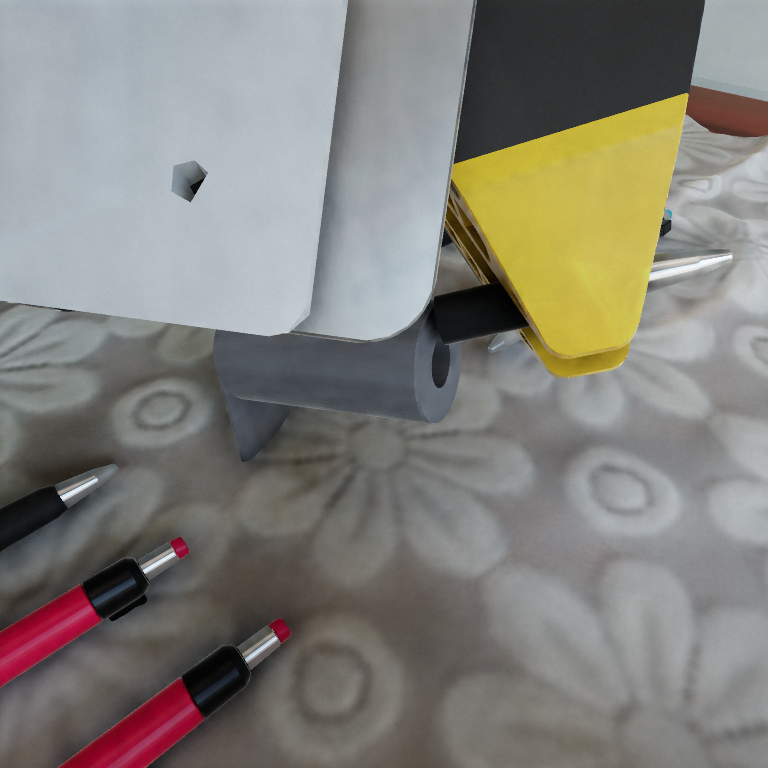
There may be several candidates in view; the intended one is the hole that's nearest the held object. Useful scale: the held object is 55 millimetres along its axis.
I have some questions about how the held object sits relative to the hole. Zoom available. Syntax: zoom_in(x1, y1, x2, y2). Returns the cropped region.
zoom_in(340, 200, 600, 460)
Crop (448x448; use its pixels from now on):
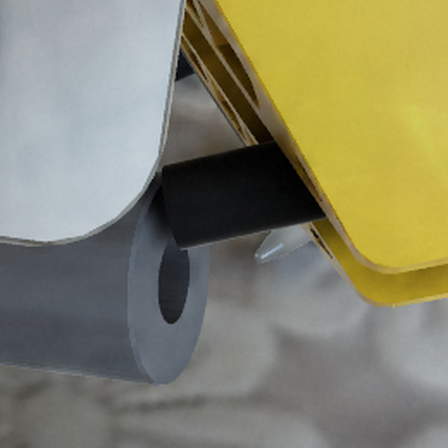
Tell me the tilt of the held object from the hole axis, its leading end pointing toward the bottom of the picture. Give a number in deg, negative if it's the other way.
15
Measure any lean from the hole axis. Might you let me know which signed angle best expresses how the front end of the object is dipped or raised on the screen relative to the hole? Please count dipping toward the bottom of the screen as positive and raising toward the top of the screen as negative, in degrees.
+15°
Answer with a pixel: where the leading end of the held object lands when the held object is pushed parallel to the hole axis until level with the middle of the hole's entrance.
(156, 207)
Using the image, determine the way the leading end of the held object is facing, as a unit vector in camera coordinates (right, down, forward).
[-0.94, 0.19, 0.29]
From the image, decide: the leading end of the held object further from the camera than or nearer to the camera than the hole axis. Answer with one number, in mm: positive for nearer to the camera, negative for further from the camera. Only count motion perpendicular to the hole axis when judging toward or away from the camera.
7.9
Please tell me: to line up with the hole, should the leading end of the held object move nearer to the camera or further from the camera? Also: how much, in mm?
7.9 mm further
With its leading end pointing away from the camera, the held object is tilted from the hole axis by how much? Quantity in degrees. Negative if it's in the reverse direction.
-11
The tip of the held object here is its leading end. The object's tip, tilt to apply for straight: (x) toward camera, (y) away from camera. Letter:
y
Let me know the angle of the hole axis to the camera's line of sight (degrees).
69
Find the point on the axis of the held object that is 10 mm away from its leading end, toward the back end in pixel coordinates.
(253, 189)
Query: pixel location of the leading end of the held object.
(173, 207)
